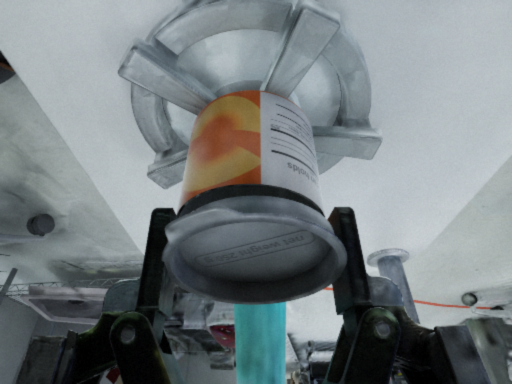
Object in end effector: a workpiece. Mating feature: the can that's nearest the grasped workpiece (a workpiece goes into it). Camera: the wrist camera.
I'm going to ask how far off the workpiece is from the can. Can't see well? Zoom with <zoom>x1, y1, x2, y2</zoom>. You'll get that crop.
<zoom>130, 40, 430, 340</zoom>
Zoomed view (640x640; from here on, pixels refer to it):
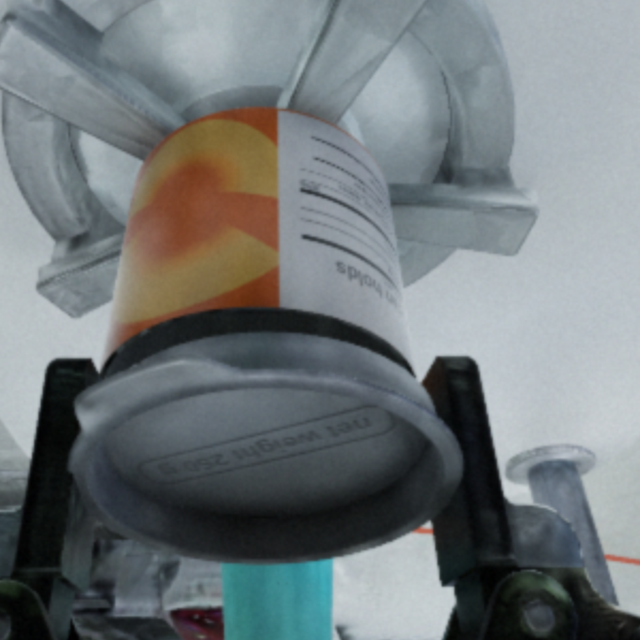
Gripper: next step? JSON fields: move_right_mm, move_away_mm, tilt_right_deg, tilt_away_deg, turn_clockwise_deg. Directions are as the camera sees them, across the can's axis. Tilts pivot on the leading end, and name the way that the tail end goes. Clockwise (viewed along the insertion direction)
{"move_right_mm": -1.5, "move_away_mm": 10.8, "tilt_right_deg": -1, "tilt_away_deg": 4, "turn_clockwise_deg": 0}
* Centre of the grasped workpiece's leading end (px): (265, 441)
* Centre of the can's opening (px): (258, 403)
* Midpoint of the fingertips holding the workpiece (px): (259, 350)
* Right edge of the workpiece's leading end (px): (433, 440)
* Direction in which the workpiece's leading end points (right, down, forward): [-0.01, -0.76, 0.66]
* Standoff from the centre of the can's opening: 14.0 mm
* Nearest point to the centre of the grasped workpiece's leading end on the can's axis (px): (257, 466)
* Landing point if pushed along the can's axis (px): (265, 374)
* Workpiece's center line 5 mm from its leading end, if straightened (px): (265, 466)
